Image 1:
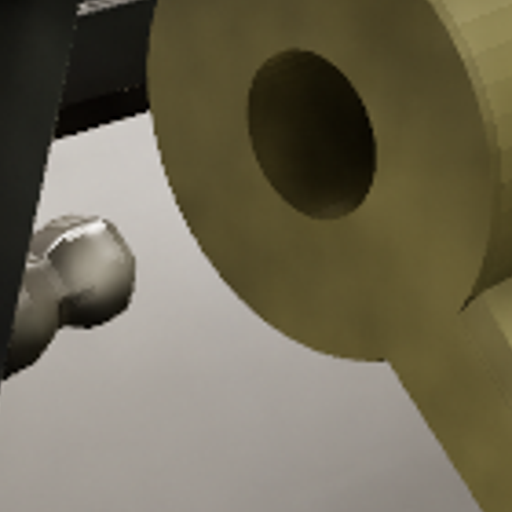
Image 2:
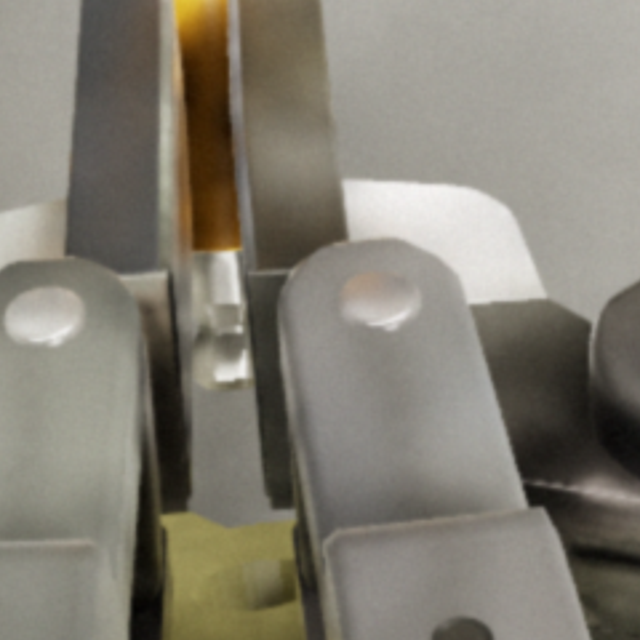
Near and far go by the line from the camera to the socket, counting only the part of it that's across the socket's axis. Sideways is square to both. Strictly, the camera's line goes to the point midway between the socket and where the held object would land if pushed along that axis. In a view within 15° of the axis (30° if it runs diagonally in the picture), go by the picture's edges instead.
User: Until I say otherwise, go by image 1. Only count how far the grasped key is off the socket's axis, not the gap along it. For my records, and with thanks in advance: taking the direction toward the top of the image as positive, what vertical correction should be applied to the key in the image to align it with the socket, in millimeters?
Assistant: +1.9 mm
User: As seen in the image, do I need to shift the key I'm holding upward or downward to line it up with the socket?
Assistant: upward
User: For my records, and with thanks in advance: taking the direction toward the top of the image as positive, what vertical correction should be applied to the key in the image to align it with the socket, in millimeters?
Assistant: +1.9 mm
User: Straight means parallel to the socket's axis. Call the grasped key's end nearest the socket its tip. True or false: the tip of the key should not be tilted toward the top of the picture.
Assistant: True
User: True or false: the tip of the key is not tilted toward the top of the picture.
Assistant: False
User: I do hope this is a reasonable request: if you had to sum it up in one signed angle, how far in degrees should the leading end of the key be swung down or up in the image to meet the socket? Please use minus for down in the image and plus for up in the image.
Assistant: -4°
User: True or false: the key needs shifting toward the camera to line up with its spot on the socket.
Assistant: True
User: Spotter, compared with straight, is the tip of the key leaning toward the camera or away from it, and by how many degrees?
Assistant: Toward the camera, 6°
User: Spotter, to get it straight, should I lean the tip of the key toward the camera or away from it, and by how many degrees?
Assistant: Away from the camera, 6°
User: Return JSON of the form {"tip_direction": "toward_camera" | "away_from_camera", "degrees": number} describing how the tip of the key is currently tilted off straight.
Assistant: {"tip_direction": "toward_camera", "degrees": 6}
